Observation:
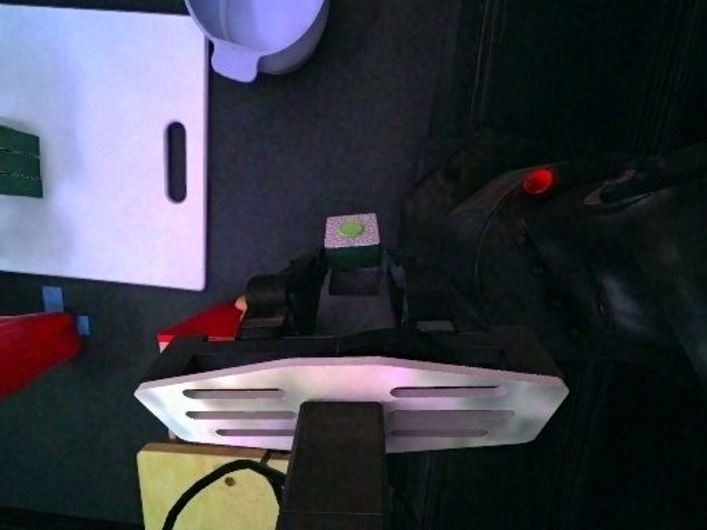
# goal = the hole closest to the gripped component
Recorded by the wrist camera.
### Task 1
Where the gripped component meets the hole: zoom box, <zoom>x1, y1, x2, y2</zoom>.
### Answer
<zoom>280, 190, 420, 330</zoom>
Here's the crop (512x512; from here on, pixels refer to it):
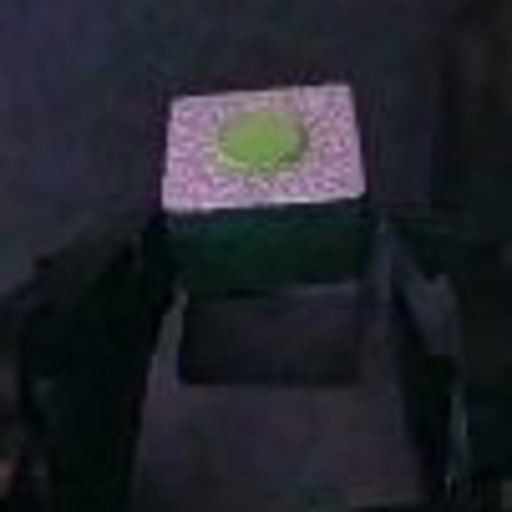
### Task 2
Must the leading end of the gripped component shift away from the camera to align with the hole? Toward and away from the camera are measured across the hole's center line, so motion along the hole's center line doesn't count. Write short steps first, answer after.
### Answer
Leading end at (271, 226), hole at (271, 317)
Gap along the axis ≈ 30.2 mm
Pushed straight in, it lands at (275, 327)
Its miss has a component of 10.2 px toward the camera
Scale that way ≈ 3.11 px/mm
Offset = 10.2 / 3.11 = 3.3 mm
Answer: yes
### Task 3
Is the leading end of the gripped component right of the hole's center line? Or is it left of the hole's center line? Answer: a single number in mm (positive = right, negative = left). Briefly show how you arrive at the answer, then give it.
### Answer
Leading end at (271, 226), hole at (271, 317)
Gap along the axis ≈ 30.2 mm
Pushed straight in, it lands at (275, 327)
Its miss has a component of 3.0 px right
Scale that way ≈ 4.33 px/mm
Offset = 3.0 / 4.33 = 0.7 mm
Answer: 0.7
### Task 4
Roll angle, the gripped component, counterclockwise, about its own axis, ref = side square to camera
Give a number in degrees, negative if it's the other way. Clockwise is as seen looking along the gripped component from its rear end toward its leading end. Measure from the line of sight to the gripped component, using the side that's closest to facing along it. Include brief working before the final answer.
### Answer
Across its leading end, its midline runs from (182, 234) to (361, 219)
Square to the camera, that would run from (182, 236) to (360, 217)
So it's rolled about 3° clockwise
Answer: -3
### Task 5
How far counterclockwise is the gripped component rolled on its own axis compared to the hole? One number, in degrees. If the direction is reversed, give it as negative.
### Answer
3
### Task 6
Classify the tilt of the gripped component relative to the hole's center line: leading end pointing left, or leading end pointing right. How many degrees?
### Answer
right, 3 deg
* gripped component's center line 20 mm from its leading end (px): (263, 147)
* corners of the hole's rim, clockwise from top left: (191, 257), (357, 257), (365, 388), (173, 386)
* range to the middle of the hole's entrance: 21.5 cm
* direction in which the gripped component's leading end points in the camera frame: [0.09, 0.73, 0.68]
